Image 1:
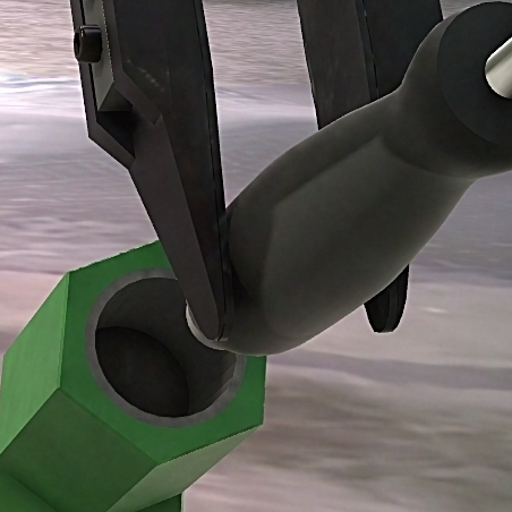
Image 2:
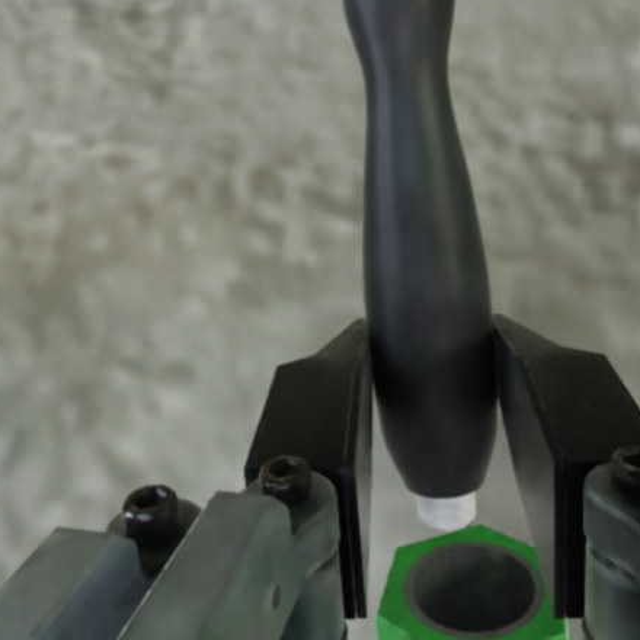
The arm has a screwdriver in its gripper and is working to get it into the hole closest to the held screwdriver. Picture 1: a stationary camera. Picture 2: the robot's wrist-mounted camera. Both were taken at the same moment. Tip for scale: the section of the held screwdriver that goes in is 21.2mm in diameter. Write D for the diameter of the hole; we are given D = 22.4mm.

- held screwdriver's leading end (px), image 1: [218, 316]
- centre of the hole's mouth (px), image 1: [166, 346]
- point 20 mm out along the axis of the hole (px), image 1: [208, 302]
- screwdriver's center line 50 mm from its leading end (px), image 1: [348, 208]
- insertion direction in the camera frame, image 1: [-0.25, 0.30, 0.92]
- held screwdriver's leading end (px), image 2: [447, 515]
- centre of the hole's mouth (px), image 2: [472, 586]
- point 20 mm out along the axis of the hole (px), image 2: [463, 489]
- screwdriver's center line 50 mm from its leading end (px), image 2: [421, 247]
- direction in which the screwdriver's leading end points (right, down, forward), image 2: [0.11, 0.98, 0.15]
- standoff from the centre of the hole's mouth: 15 mm
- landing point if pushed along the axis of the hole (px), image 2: [454, 585]
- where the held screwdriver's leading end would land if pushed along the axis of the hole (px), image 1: [187, 348]

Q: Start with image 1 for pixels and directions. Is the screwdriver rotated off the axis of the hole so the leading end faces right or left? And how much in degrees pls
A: 0 degrees

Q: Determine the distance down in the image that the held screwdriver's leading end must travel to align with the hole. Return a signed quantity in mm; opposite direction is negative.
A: 0

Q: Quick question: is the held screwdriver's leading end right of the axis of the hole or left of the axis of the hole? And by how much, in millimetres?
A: right, 3 mm

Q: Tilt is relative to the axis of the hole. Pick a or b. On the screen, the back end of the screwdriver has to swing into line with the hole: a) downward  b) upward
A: b

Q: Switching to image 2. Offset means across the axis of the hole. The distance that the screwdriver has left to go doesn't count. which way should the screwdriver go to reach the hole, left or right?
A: right

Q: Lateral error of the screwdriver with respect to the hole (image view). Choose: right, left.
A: Left
